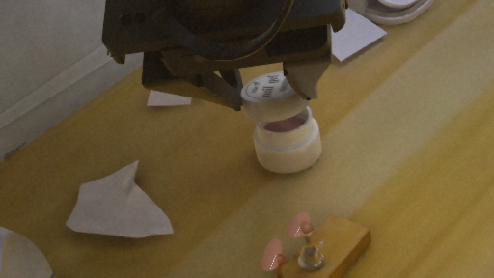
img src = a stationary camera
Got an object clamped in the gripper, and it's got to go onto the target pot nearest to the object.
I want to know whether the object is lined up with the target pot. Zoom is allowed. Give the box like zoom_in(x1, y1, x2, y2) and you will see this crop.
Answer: zoom_in(200, 40, 330, 170)
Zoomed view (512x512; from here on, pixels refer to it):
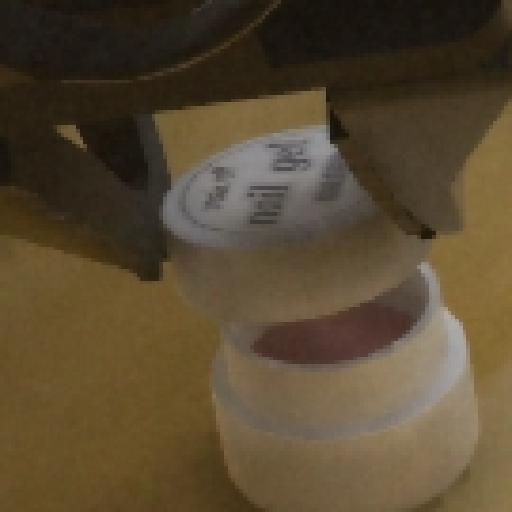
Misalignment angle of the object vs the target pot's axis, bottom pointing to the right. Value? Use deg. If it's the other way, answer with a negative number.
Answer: 3
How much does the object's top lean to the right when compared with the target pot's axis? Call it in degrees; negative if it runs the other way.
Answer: -3
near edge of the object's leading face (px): x=313, y=319
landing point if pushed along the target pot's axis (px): x=313, y=312
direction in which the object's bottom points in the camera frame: [0.21, 0.86, 0.46]
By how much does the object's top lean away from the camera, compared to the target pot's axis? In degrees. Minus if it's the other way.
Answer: 9
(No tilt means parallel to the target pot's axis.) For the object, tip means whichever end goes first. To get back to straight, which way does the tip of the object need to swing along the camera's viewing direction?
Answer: Away from the camera
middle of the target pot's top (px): x=329, y=303
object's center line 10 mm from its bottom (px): x=289, y=191
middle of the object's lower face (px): x=304, y=260
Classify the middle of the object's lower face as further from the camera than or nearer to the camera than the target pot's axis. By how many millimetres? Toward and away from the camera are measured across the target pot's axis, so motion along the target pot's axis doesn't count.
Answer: 1.2 mm nearer
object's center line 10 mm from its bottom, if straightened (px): x=294, y=196
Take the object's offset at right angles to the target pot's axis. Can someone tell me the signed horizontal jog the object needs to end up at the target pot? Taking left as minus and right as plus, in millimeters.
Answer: +2.2 mm
